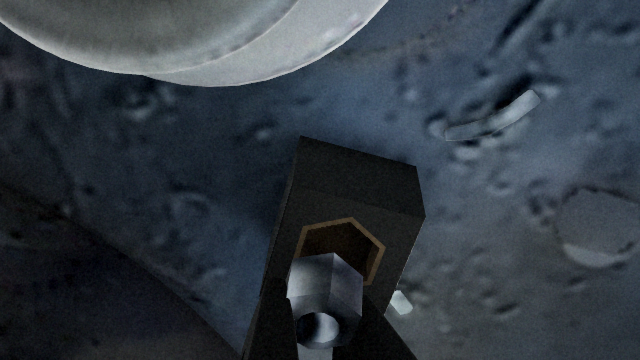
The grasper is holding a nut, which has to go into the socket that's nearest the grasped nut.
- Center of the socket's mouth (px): (337, 256)
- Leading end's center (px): (322, 281)
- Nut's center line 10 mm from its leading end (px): (318, 318)
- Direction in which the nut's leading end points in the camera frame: [0.08, -0.57, 0.82]
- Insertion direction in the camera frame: [0.04, -0.48, 0.88]
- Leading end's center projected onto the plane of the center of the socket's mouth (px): (324, 256)

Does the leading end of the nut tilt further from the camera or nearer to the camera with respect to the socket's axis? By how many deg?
Nearer, 6 degrees

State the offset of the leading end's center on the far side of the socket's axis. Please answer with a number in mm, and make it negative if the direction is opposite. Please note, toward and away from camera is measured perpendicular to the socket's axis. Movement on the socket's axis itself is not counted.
0
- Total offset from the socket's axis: 3 mm
